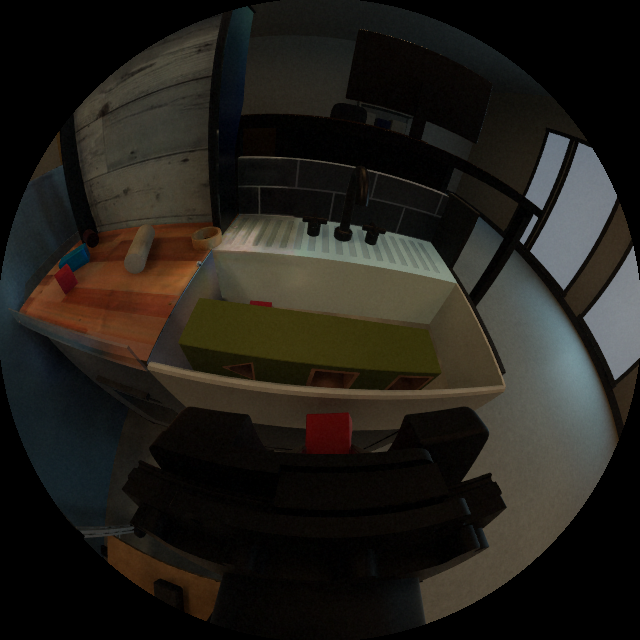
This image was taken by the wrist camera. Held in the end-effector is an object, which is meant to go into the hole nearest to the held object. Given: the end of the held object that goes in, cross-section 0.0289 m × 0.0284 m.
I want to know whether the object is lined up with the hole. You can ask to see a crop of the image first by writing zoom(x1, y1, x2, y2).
zoom(250, 330, 400, 480)
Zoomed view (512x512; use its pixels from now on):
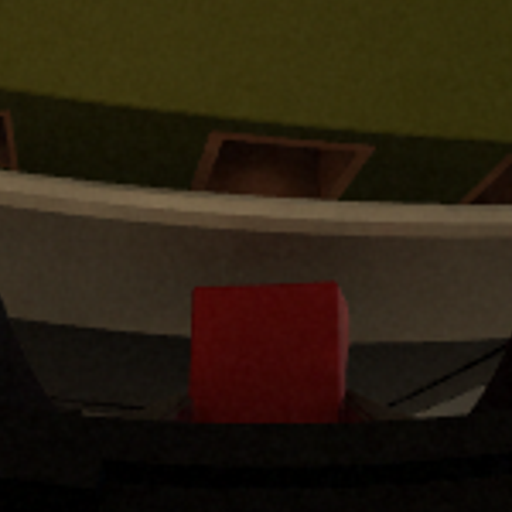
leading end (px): (275, 297)
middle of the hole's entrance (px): (276, 174)
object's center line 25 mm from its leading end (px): (274, 412)
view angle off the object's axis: 78°
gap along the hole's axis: 32.5 mm
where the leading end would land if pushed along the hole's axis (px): (274, 162)
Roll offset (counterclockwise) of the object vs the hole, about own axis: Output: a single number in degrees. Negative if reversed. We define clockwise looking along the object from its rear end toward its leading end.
23
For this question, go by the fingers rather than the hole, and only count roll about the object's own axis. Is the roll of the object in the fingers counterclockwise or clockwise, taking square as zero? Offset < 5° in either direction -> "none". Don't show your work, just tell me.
counterclockwise
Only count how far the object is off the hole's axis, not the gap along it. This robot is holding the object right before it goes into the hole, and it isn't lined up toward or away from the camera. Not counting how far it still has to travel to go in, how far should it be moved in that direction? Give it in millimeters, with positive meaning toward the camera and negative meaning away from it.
-6.8 mm
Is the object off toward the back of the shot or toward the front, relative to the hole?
Toward the front
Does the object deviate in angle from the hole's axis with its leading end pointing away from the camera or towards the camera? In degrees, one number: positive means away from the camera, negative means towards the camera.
-4
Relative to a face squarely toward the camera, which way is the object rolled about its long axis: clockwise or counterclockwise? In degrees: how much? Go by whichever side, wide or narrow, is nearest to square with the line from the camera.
counterclockwise, 9°
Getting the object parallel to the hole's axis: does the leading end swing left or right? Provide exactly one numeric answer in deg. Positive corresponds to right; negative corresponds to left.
0
